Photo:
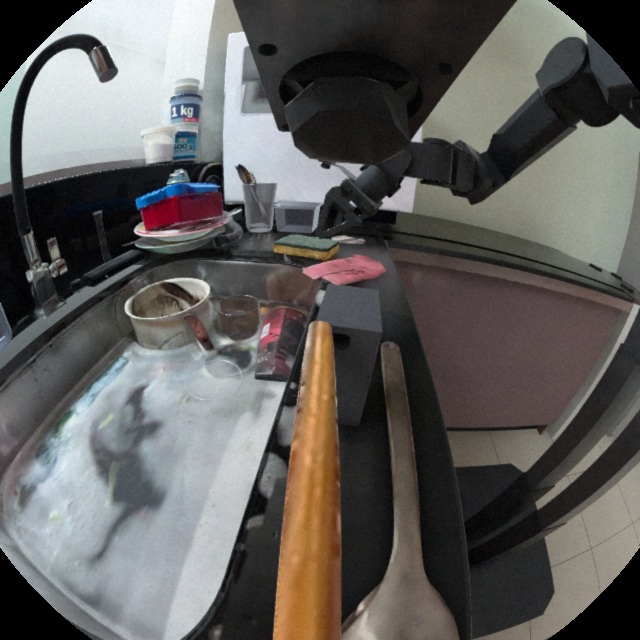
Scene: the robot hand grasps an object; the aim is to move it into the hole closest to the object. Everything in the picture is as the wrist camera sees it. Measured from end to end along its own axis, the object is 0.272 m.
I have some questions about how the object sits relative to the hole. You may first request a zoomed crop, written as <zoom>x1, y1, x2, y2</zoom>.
<zoom>250, 270, 380, 400</zoom>
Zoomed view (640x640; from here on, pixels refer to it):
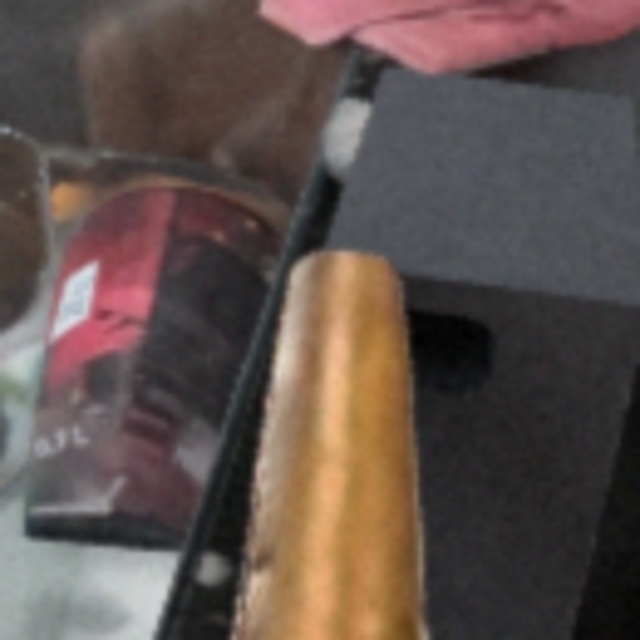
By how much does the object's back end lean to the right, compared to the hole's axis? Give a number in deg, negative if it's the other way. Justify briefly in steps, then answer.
Leading end at (344, 283)
30 mm back along its center line: (336, 504)
If it were straight, that would be at (287, 477)
The difference has a component of 53.3 px to the right
At about 12.39 px/mm, that's 53.3 / 12.39 = 4.3 mm
Its back end leans asin(4.3 / 30) = 8° that way, so its leading end points to the left
Answer: 8
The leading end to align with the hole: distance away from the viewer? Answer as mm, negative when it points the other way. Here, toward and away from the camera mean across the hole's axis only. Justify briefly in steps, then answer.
Leading end at (344, 283), hole at (426, 351)
Gap along the axis ≈ 4.6 mm
Pushed straight in, it lands at (351, 259)
Its miss has a component of 72.9 px toward the viewer
Scale that way ≈ 8.1 px/mm
Offset = 72.9 / 8.1 = 9.0 mm
Answer: 9.0
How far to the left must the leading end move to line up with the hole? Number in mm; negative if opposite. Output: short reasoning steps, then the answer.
Leading end at (344, 283), hole at (426, 351)
Gap along the axis ≈ 4.6 mm
Pushed straight in, it lands at (351, 259)
Its miss has a component of 93.7 px to the left
Scale that way ≈ 9.69 px/mm
Offset = 93.7 / 9.69 = 9.7 mm
Answer: -9.7
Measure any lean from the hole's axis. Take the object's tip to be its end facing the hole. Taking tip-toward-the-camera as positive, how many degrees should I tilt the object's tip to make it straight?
-4 degrees
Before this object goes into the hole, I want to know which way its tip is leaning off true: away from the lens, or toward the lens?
Toward the lens
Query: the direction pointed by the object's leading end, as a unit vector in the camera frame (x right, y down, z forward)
[0.02, -0.58, 0.82]
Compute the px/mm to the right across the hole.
9.5
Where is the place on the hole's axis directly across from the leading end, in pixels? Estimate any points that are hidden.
(421, 377)
